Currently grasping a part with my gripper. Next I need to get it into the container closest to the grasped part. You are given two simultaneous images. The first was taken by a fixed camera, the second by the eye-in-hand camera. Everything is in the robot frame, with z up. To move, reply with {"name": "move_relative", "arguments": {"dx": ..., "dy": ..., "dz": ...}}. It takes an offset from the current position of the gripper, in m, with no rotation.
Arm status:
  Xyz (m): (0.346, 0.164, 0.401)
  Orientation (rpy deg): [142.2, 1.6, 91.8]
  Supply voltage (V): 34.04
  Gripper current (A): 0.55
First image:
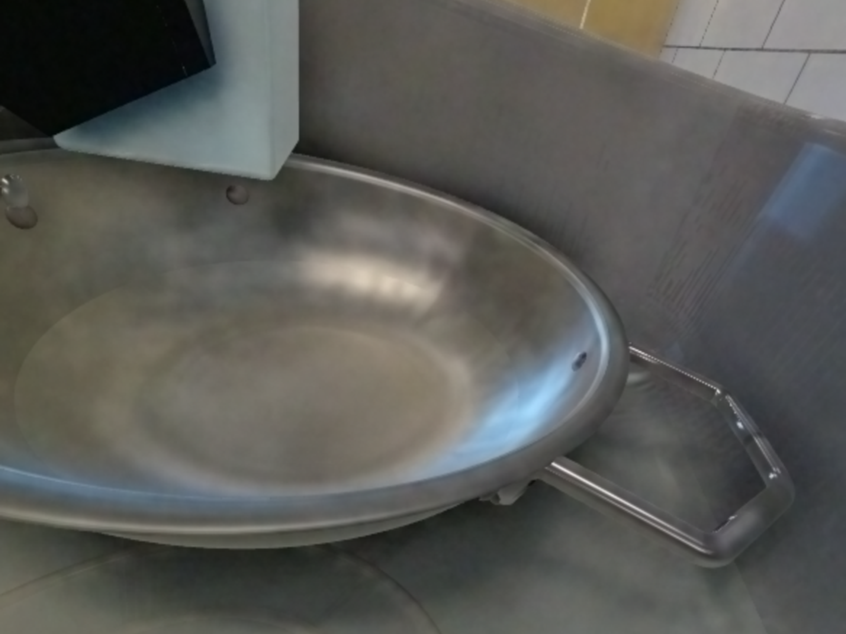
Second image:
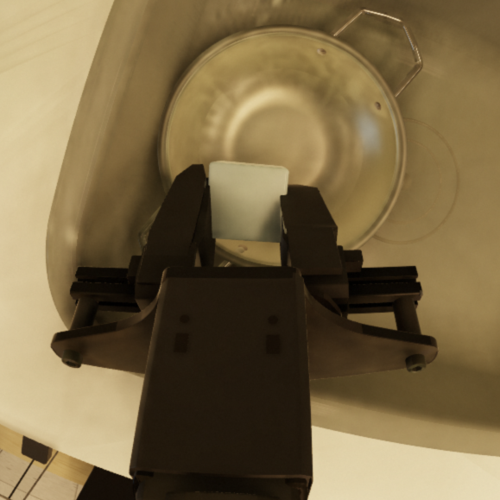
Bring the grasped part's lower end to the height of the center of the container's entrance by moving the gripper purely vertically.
{"name": "move_relative", "arguments": {"dx": 0.000, "dy": 0.000, "dz": -0.008}}
